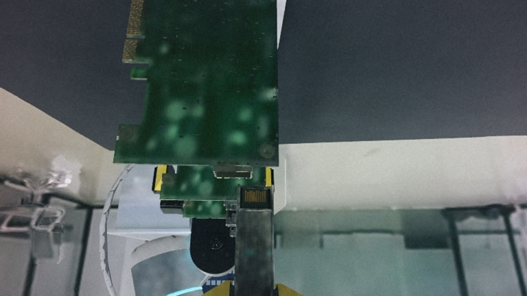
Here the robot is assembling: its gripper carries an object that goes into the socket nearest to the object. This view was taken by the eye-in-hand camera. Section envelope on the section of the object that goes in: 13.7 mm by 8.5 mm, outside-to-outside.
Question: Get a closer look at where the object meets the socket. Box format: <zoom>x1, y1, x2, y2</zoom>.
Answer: <zoom>200, 126, 370, 296</zoom>
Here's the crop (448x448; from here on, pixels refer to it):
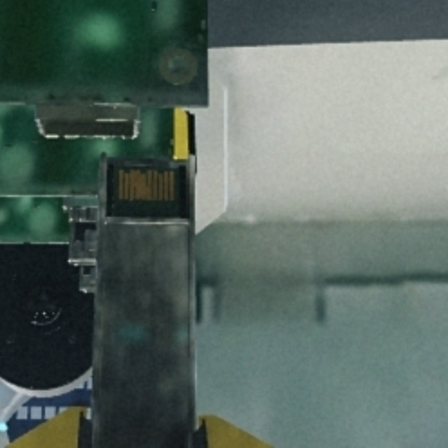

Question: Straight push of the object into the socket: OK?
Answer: Not yet. Roll the object 2° counterclockwise, as seen from its rear end. Move the object 8.7 mm left and 4.4 mm farther from the camera. Then slide it straight in.

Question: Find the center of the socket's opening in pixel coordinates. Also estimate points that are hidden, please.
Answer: (88, 128)

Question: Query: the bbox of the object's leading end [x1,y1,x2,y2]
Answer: [98, 147, 196, 163]

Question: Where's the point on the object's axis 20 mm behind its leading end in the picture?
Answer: (144, 296)

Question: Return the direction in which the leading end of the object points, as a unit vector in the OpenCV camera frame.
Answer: [0.00, -0.94, 0.34]

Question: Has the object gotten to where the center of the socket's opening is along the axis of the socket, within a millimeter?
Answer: No

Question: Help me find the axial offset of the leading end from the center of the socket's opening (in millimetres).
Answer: 5.1

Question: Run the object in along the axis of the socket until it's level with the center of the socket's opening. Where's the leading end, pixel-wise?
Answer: (146, 121)

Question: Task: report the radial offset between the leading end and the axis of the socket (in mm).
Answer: 9.7
